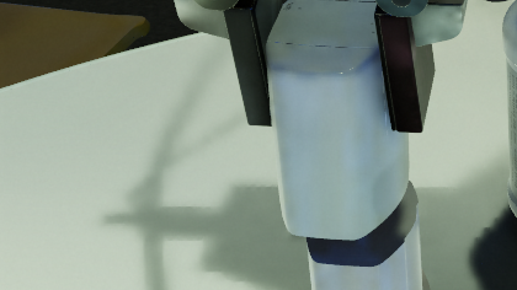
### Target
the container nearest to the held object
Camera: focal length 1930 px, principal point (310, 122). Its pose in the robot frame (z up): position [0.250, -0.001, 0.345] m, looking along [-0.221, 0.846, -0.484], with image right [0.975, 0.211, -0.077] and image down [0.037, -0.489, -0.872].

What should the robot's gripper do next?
Move the held object 3 mm right and 5 mm toward the camera. Then push it straight on.

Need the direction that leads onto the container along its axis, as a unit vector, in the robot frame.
[0.00, 0.00, -1.00]

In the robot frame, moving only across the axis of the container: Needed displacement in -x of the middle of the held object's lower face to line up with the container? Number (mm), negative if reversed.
-4

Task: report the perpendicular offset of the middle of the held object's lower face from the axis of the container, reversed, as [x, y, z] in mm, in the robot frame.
[4.4, -3.8, 0.0]

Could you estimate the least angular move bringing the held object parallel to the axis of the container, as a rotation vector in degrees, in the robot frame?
[-2, -1, 0]
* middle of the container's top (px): (362, 218)
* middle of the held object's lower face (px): (345, 185)
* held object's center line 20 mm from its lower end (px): (340, 114)
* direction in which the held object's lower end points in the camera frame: [0.07, 0.86, 0.51]

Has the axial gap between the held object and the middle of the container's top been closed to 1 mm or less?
no
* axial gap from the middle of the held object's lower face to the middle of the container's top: 7 mm
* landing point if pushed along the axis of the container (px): (347, 209)
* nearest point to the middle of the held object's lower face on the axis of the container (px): (360, 194)
